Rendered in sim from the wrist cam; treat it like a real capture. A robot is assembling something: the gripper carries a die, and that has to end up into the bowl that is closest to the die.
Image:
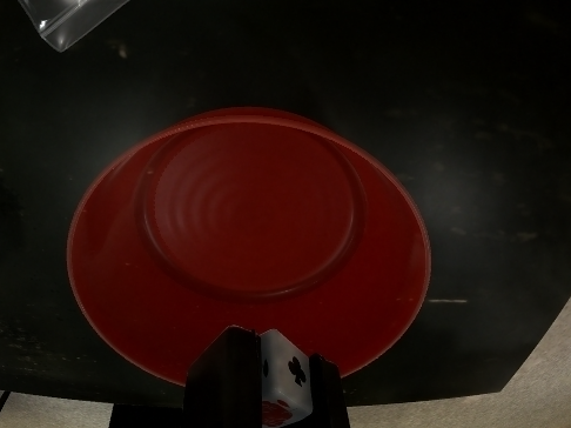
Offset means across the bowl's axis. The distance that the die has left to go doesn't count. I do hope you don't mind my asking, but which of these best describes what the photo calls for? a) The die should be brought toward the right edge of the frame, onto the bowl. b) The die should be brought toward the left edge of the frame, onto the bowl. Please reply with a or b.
b
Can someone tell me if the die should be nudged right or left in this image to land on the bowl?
It should be nudged left.
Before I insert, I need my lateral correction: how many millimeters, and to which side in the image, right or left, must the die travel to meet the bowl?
5.5 mm, left
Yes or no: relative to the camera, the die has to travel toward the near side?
No
